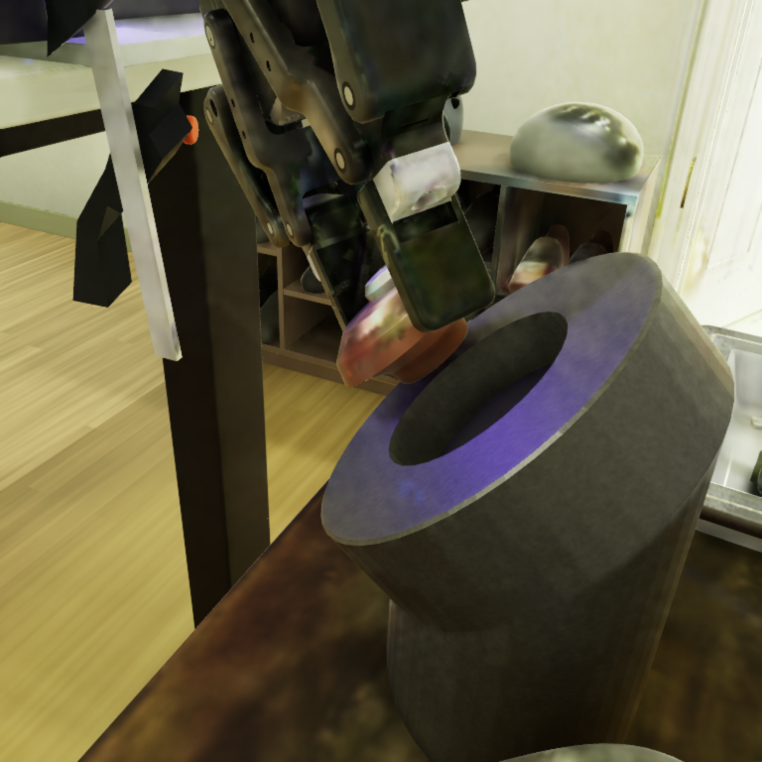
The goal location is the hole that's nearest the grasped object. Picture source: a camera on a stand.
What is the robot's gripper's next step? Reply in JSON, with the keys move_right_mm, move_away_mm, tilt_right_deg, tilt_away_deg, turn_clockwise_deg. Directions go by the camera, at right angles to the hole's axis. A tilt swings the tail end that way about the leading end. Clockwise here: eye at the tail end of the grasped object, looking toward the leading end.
{"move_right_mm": 2.3, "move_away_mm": -32.5, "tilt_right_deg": 1, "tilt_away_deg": -3, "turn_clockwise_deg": 0}
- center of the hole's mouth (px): (473, 385)
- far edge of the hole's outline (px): (452, 361)
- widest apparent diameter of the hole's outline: 224 px
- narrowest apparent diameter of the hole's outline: 74 px
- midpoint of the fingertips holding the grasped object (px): (420, 342)
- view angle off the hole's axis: 70.8 deg
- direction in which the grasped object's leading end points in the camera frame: [0.66, 0.72, 0.19]
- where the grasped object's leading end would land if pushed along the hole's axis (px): (441, 362)
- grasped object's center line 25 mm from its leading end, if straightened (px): (379, 288)
